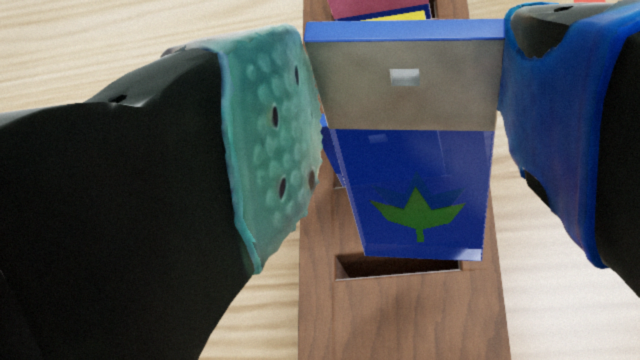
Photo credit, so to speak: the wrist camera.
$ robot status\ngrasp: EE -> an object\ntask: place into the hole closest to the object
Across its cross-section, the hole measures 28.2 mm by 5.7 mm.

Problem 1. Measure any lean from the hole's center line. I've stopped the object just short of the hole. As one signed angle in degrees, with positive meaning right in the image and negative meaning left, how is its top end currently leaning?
5°
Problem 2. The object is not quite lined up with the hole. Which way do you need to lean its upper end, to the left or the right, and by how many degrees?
To the left, 5°
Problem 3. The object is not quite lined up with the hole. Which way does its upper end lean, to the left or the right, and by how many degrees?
To the right, 5°
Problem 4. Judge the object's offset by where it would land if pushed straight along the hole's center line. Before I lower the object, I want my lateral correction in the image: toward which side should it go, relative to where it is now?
The left.
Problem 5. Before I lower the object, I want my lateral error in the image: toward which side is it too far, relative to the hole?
The right.
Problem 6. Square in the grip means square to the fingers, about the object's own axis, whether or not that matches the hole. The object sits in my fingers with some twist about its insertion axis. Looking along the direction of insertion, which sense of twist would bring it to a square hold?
Counterclockwise
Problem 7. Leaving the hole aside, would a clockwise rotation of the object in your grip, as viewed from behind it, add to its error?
Yes
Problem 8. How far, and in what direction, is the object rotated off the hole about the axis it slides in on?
6 degrees clockwise
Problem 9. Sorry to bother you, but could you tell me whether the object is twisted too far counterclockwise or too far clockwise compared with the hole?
Clockwise
